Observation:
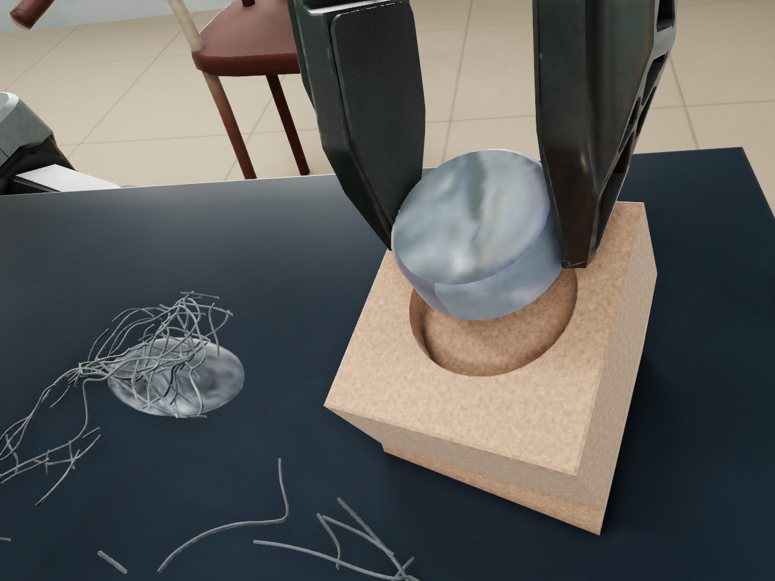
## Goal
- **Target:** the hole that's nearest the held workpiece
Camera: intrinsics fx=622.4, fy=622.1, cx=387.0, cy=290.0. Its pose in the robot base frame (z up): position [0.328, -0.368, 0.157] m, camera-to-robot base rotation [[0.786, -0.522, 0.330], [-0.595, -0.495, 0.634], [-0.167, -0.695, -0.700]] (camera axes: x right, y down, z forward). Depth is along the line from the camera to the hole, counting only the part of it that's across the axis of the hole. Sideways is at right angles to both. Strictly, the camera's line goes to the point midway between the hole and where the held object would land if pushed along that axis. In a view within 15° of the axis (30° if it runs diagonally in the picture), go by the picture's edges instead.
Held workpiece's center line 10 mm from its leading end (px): (473, 223)
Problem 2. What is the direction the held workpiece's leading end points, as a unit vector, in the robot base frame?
[0.34, -0.01, -0.94]
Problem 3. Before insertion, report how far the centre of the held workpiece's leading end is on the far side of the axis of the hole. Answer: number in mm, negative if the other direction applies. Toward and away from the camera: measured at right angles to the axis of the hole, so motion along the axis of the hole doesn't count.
+3.9
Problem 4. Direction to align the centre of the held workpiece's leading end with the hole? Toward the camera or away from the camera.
Toward
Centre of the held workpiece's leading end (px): (488, 248)
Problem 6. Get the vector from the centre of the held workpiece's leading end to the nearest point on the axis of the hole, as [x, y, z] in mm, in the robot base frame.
[-6.0, -1.8, -2.2]
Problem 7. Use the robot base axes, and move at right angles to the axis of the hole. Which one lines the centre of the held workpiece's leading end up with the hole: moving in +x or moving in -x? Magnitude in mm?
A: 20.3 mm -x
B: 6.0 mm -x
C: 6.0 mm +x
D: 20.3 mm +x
B
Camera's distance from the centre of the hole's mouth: 14.7 cm
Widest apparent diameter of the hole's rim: 175 px
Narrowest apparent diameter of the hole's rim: 145 px
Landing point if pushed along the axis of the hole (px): (501, 271)
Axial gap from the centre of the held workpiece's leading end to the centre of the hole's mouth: 10.4 mm
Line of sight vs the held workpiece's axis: 38°
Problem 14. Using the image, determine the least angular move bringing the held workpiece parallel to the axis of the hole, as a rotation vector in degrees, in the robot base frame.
[1, 0, 0]
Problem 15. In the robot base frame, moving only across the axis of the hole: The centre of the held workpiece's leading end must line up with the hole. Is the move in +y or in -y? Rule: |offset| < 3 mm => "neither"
neither
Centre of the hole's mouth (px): (488, 295)
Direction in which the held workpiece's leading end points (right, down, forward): [0.43, 0.49, 0.76]
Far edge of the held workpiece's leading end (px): (456, 198)
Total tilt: 1°
